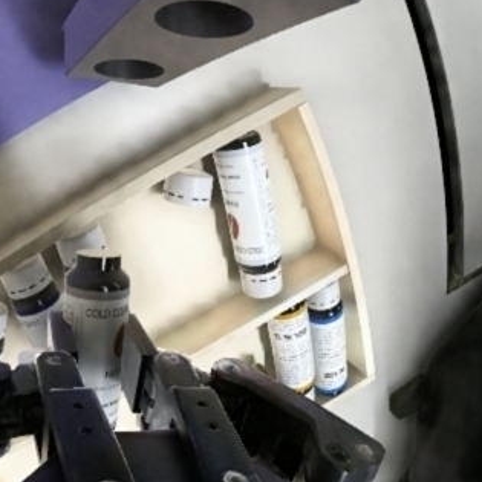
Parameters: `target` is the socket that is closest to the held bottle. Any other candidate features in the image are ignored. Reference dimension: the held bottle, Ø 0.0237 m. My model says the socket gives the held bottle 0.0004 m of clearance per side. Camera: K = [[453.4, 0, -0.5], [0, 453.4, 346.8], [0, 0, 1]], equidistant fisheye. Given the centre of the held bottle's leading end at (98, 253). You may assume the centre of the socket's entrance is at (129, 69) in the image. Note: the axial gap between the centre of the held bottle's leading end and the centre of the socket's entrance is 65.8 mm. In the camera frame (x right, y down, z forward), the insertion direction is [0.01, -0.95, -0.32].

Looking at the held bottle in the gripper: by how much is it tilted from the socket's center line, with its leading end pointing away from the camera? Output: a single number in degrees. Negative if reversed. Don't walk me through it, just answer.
-4.2
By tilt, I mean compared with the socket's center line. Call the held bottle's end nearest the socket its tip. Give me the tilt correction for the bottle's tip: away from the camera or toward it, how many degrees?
Away from the camera, 4.2°
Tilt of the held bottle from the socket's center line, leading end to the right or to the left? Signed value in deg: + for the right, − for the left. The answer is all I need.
-0.3
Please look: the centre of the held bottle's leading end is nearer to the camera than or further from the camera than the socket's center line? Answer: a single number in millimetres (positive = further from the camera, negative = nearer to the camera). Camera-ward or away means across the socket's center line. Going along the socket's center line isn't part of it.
0.1
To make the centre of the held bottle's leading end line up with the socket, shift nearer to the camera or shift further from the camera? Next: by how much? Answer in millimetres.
0.1 mm nearer
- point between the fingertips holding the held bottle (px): (89, 333)
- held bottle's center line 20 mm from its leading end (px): (96, 307)
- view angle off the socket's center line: 73.0°
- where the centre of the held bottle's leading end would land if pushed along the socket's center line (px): (102, 68)
